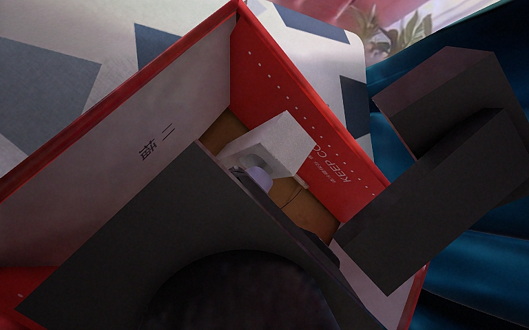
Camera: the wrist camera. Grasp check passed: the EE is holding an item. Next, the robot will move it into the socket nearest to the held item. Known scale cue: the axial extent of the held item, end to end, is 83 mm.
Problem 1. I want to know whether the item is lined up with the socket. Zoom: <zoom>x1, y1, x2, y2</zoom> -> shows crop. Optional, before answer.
<zoom>200, 100, 300, 200</zoom>
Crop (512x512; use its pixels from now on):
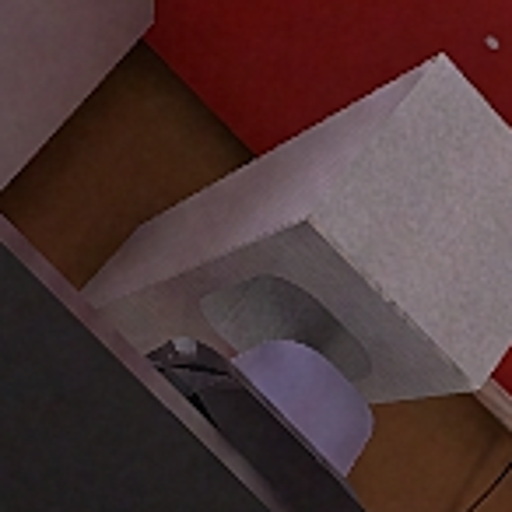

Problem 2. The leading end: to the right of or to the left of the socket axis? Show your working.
Leading end at [275, 407], socket at [282, 336]
Gap along the axis ≈ 10.6 mm
Pushed straight in, it lands at [315, 354]
Its miss has a component of 37.7 px right
Scale that way ≈ 6.51 px/mm
Offset = 37.7 / 6.51 = 5.8 mm
Answer: right

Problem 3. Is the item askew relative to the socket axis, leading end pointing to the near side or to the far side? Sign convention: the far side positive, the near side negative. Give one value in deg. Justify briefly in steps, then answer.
If it were straight, the item would be seen about 71° from end-on
It's seen about 57° from end-on
Its tail end leans 71 - 57 = 14° to the near side, so its leading end points to the far side
Answer: 14

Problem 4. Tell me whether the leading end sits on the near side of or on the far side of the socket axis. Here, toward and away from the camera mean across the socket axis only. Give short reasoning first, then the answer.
Leading end at [275, 407], socket at [282, 336]
Gap along the axis ≈ 10.6 mm
Pushed straight in, it lands at [315, 354]
Its miss has a component of 5.7 px to the near side
Scale that way ≈ 2.43 px/mm
Offset = 5.7 / 2.43 = 2.3 mm
Answer: near side

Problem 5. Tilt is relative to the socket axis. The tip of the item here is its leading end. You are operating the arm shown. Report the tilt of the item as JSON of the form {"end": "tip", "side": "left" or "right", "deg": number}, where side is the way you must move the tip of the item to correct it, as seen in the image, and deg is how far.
{"end": "tip", "side": "right", "deg": 2}

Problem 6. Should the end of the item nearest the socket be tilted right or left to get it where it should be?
right

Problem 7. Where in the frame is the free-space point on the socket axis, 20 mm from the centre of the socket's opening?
[204, 434]

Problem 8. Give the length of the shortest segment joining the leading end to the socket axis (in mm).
6.3
